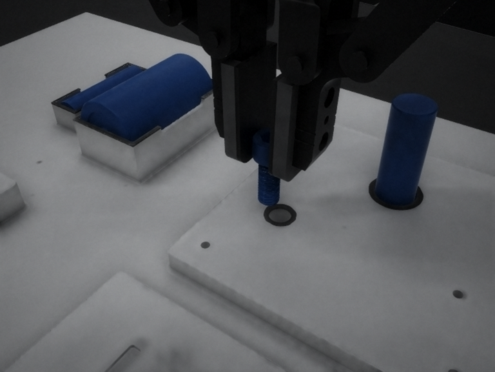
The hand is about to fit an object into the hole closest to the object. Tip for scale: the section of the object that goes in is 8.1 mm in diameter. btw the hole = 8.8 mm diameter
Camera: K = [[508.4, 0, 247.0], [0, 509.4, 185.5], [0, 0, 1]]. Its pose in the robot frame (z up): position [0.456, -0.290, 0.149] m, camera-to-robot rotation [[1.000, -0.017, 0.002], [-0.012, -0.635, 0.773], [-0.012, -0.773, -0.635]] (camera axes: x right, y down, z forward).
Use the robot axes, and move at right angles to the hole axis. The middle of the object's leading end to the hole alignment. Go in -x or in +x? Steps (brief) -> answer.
Move right ≈ 4.5 mm, along [1.00, -0.07, 0.00]
Move away from the camera ≈ -0.2 mm, along [0.07, 1.00, 0.00]
x: 4.5 × 1.0 + -0.2 × 0.07 = 4.5 mm
So: +x

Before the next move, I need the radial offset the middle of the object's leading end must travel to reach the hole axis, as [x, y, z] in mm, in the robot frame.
[4.5, -0.6, 0.0]

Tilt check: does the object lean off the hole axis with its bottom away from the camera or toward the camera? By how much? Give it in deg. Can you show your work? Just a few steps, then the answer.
If it were straight, the object would be seen about 49° from end-on
It's seen about 48° from end-on
Its top leans 49 - 48 = 1° toward the camera, so its bottom points away from the camera
So: 1° away

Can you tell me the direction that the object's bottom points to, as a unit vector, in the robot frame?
[0.00, 0.01, -1.00]
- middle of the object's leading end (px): (268, 199)
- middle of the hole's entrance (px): (280, 214)
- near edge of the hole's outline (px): (279, 222)
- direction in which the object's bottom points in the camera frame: [0.01, 0.76, 0.65]
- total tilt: 1°
